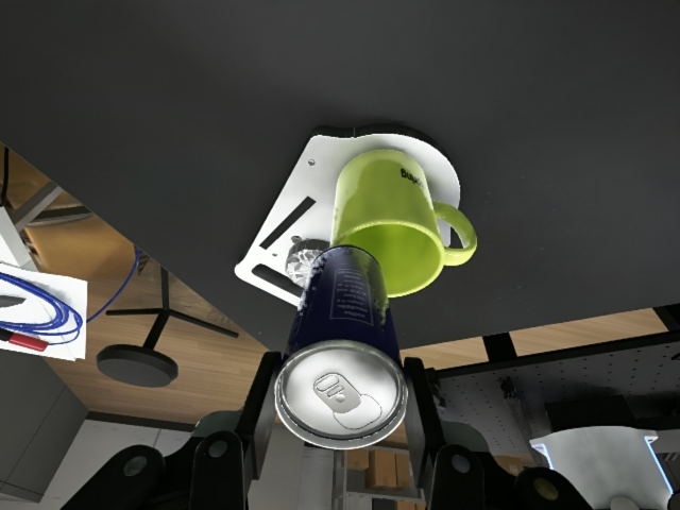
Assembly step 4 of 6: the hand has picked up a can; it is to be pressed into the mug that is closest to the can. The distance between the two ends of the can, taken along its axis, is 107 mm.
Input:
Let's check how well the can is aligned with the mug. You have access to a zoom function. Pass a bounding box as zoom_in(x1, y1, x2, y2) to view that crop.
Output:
zoom_in(210, 120, 600, 510)
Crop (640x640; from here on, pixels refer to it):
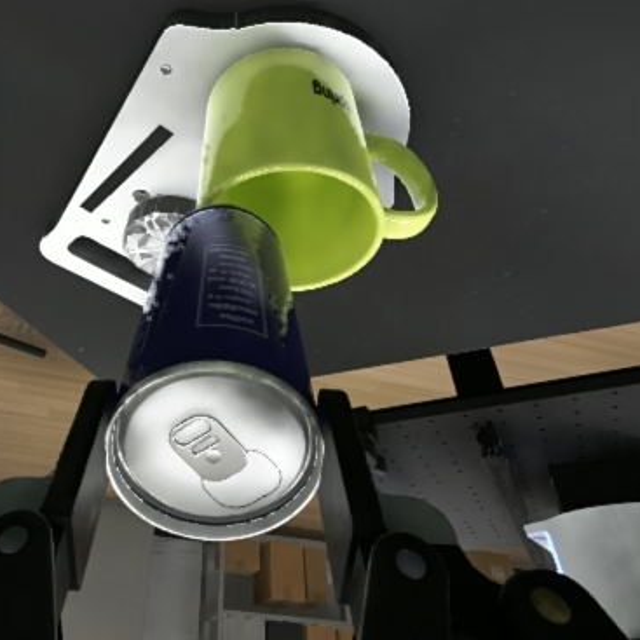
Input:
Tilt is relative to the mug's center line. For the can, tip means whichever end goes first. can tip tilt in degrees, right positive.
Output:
-2.2
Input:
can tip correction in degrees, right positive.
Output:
2.2
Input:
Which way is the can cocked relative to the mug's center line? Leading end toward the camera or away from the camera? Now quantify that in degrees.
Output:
away, 25.7°
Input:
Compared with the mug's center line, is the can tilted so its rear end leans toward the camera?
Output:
yes
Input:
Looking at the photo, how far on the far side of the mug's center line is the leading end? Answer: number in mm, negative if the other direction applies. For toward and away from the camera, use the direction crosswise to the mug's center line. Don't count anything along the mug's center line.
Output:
-9.9
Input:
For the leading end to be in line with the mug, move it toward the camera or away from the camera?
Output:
away
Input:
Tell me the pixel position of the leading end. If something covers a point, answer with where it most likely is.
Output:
[221, 260]
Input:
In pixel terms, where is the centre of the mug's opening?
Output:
[288, 237]
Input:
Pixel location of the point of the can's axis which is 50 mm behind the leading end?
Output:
[219, 325]
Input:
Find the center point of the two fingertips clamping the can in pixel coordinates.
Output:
[215, 407]
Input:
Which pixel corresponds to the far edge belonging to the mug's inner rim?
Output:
[285, 289]
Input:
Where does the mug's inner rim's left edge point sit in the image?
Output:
[200, 238]
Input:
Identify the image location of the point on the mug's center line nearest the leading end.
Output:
[290, 274]
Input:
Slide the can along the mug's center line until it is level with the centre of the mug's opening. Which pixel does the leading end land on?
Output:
[223, 223]
